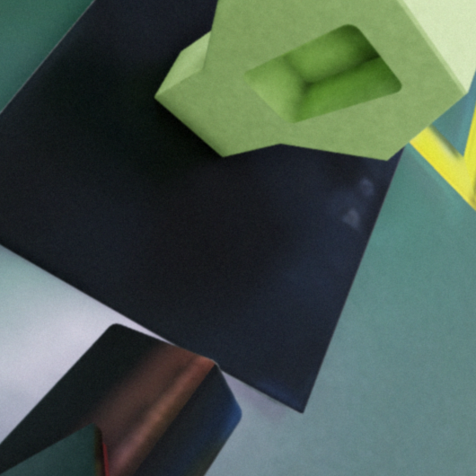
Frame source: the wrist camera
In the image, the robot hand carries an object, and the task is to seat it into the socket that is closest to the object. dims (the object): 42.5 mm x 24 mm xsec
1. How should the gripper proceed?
Swing the object's tail end 12° to the right and 16° away from the viewer, pivoting on its leading end. Turn it 16° anticlockwise, as seen from its tail end. Move the object 1.3 mm to the right and 21.4 mm toward the viewer. Then push it straight in.
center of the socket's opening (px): (314, 81)
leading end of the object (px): (176, 363)
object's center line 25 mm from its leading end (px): (118, 436)
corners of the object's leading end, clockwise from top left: (113, 318), (219, 358), (247, 413), (145, 366)
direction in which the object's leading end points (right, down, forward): [0.60, -0.63, 0.50]
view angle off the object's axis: 71°
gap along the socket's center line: 89.2 mm
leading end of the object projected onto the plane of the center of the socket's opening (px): (292, 119)
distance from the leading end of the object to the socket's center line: 21.5 mm
